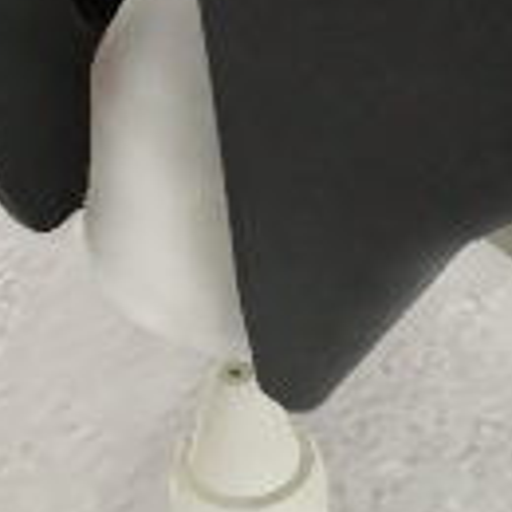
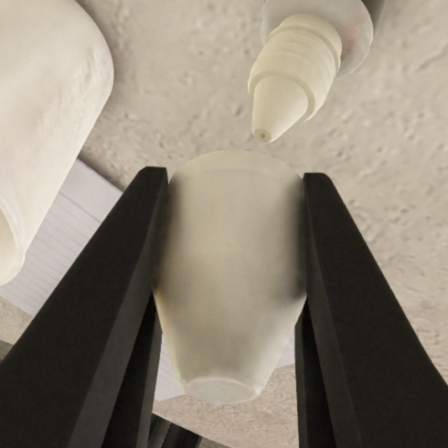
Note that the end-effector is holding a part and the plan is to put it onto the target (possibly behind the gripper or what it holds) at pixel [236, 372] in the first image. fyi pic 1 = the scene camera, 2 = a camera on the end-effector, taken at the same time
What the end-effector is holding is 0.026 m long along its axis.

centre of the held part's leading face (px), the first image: x=227, y=244
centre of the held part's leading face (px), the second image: x=238, y=196
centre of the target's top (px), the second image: x=263, y=135
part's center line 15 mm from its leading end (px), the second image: x=229, y=296
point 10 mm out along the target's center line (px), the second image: x=242, y=182
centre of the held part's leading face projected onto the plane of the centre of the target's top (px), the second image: x=264, y=136
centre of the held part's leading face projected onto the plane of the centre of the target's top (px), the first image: x=238, y=375

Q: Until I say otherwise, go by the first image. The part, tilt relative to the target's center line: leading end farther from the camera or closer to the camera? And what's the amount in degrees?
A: 10.8° farther

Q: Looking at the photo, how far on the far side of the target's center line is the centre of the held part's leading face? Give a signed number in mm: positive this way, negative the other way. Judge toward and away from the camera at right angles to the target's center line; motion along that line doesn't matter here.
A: -0.3

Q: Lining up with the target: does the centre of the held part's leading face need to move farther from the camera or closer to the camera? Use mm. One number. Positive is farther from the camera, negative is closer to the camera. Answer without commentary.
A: 0.3

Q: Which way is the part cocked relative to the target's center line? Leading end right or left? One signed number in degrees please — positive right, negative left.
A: -10.1

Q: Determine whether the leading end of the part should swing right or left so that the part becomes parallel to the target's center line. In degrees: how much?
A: 10.1° right

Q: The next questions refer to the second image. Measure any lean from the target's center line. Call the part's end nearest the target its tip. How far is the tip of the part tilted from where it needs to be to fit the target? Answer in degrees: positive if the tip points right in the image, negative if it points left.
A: -14.6°

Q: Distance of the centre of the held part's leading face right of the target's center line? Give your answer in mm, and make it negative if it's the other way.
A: 0.3
